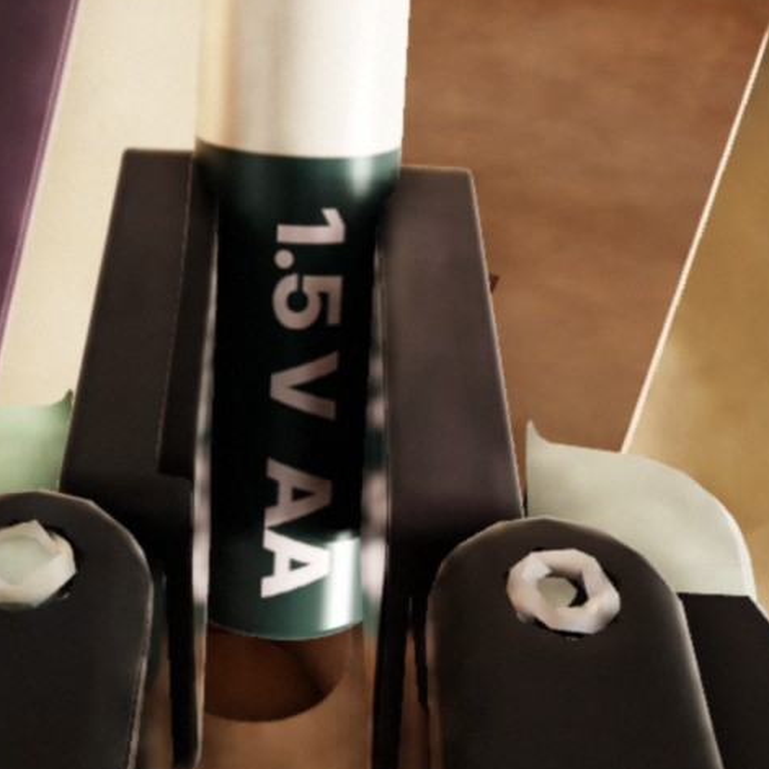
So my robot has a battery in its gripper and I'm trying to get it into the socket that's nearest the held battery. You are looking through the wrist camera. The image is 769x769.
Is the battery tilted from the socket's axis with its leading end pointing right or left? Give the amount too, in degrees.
7° right

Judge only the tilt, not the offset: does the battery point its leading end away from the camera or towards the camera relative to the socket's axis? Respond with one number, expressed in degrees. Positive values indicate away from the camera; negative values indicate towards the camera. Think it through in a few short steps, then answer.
If it were straight, the battery would be seen about 38° from end-on
It's seen about 64° from end-on
Its back end leans 64 - 38 = 26° away from the camera, so its leading end points towards the camera
=> -26

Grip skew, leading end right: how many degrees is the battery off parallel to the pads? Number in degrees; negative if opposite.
0

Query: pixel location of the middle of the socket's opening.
[246, 626]

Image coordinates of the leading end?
[276, 603]

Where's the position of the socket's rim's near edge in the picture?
[230, 719]

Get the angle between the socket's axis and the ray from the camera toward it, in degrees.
37

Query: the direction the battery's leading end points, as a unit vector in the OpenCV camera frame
[-0.04, 0.99, 0.14]

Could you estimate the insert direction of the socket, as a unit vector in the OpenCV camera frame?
[-0.08, 0.81, 0.58]

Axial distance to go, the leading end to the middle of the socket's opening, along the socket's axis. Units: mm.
3.1 mm

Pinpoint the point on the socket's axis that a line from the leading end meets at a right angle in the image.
[251, 599]

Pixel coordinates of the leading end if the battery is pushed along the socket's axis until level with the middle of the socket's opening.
[271, 629]
